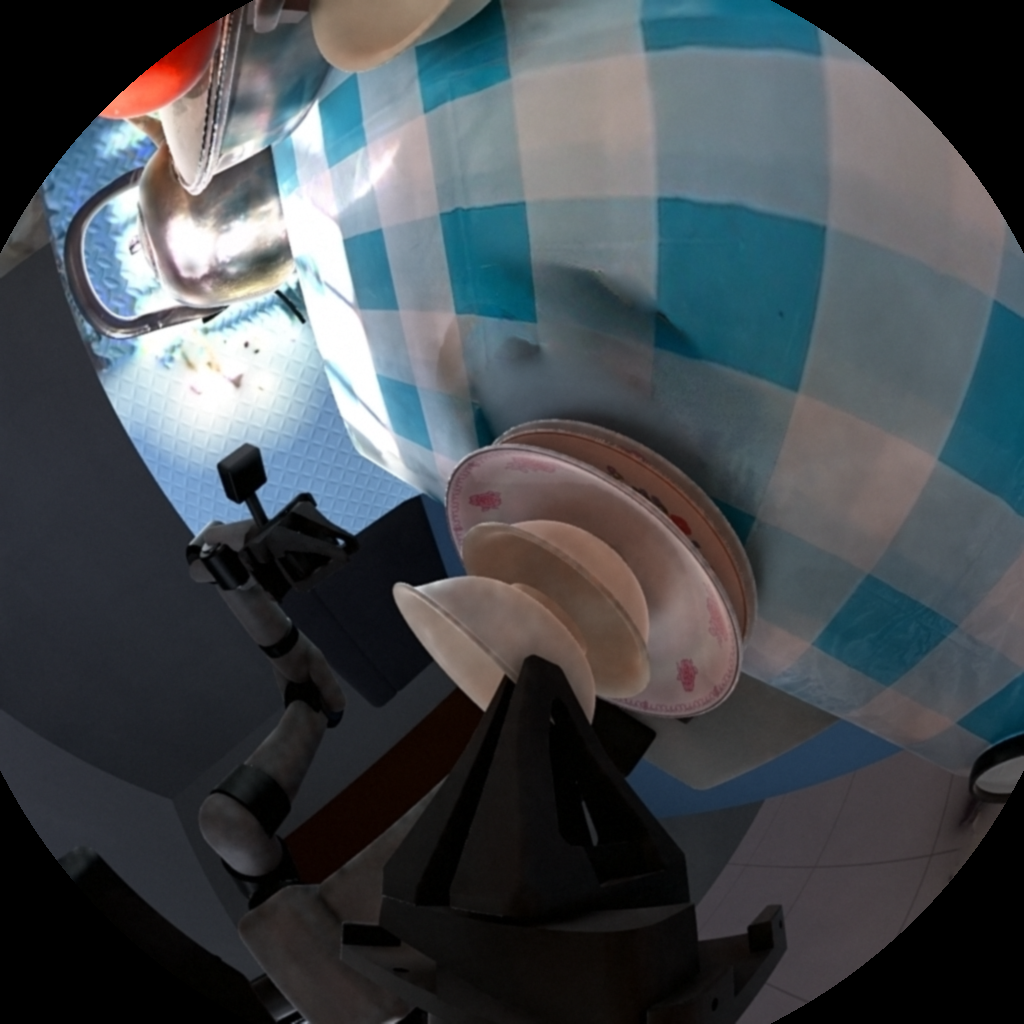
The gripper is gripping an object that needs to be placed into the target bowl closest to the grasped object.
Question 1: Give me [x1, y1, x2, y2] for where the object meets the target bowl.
[340, 470, 690, 820]
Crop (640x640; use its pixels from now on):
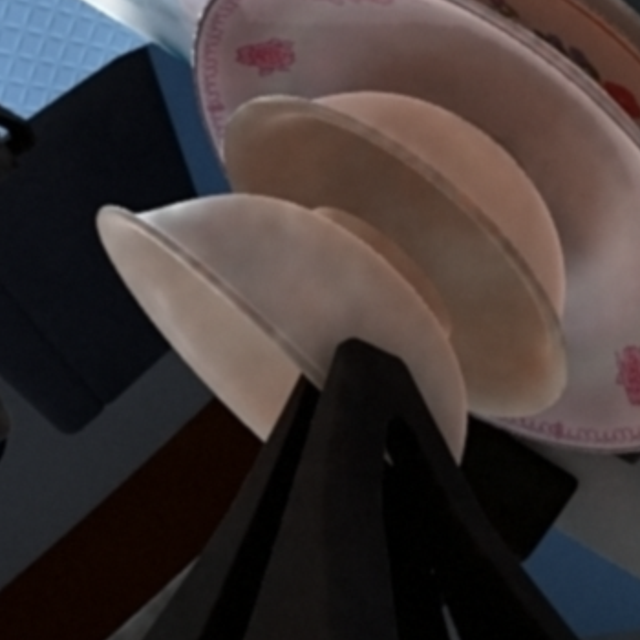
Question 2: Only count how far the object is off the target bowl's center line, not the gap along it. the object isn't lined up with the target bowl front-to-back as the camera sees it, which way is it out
forward, toward the camera
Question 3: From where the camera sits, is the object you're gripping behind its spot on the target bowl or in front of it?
In front
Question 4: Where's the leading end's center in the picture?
[375, 278]
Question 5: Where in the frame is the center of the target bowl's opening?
[377, 275]
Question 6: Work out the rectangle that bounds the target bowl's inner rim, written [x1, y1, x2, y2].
[233, 111, 553, 406]
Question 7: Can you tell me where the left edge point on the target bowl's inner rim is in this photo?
[233, 142]
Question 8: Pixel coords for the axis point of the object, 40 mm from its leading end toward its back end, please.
[266, 388]
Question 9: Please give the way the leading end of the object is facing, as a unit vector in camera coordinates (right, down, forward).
[0.68, -0.55, 0.49]
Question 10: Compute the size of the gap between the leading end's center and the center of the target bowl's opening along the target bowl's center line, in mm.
2.9 mm
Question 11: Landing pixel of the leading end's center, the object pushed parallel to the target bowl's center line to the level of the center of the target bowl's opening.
[382, 271]
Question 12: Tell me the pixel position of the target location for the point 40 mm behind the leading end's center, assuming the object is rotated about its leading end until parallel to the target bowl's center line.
[269, 390]
